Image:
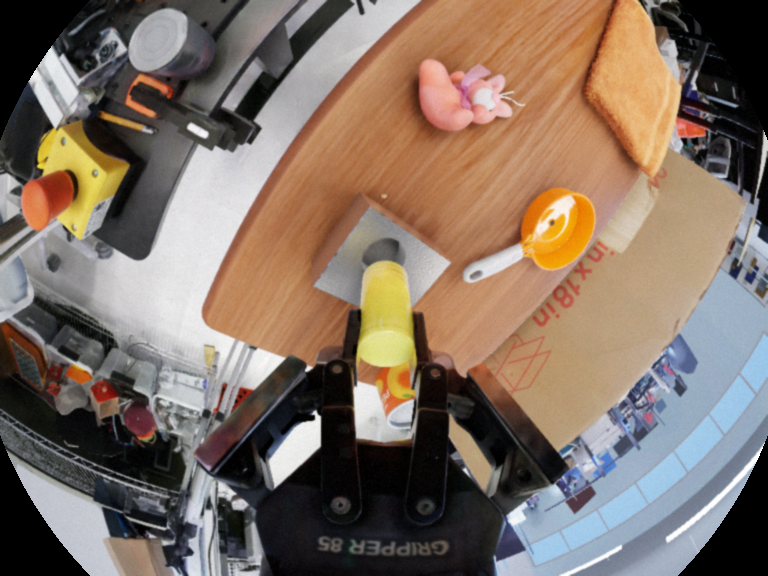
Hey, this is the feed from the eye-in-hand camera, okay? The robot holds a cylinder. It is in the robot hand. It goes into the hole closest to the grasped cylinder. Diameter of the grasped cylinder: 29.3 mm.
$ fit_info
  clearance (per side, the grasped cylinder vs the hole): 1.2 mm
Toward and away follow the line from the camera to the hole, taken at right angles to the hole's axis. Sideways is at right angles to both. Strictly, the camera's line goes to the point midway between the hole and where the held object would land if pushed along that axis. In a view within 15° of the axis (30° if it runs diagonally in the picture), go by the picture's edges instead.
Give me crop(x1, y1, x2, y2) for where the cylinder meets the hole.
crop(290, 200, 500, 410)
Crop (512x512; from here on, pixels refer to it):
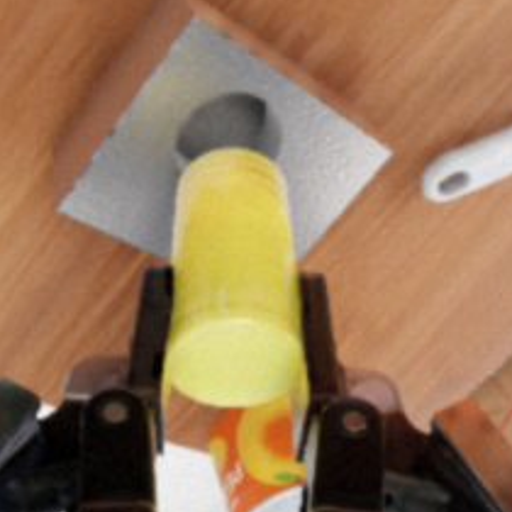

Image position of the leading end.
(232, 192)

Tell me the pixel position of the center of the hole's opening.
(230, 143)

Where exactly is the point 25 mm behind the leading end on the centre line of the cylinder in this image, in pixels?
(232, 254)

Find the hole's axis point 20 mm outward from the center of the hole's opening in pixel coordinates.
(249, 179)

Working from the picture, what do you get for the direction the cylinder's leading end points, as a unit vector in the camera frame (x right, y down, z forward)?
[0.00, -0.62, 0.78]

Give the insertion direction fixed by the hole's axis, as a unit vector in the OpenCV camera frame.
[-0.26, -0.56, 0.79]

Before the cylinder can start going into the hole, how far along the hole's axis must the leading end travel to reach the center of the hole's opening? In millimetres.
16.8 mm

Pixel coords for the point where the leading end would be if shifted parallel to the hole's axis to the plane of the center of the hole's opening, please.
(216, 161)

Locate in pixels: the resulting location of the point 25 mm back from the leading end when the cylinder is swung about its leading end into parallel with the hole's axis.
(259, 247)

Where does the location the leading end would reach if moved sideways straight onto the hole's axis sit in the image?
(246, 172)

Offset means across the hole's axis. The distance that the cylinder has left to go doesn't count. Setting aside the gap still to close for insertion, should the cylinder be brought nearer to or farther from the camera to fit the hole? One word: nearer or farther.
nearer

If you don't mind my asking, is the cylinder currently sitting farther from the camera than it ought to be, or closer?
farther

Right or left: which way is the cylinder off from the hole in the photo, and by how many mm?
Left, 5.8 mm

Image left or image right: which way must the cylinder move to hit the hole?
Image right
